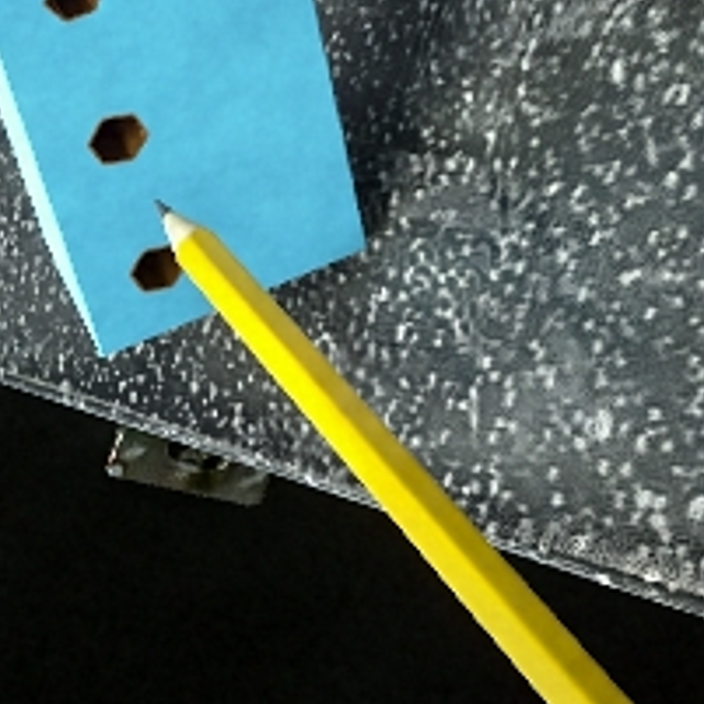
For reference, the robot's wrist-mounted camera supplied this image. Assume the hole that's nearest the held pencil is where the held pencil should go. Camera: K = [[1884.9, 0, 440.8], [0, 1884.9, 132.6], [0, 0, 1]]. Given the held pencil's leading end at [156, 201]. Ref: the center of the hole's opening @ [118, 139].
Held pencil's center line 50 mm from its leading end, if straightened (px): [275, 407]

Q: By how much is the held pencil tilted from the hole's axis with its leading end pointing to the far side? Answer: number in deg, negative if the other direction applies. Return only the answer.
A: 1
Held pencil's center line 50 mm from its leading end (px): [311, 381]
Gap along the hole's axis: 13.3 mm
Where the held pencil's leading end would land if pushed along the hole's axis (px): [129, 155]
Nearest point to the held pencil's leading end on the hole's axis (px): [144, 185]

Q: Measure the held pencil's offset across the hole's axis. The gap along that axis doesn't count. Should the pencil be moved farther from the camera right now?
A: No

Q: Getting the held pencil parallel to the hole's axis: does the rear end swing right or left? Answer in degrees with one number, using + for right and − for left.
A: -7

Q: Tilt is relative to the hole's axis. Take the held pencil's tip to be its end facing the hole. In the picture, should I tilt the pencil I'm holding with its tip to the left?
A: No
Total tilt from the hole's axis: 7°
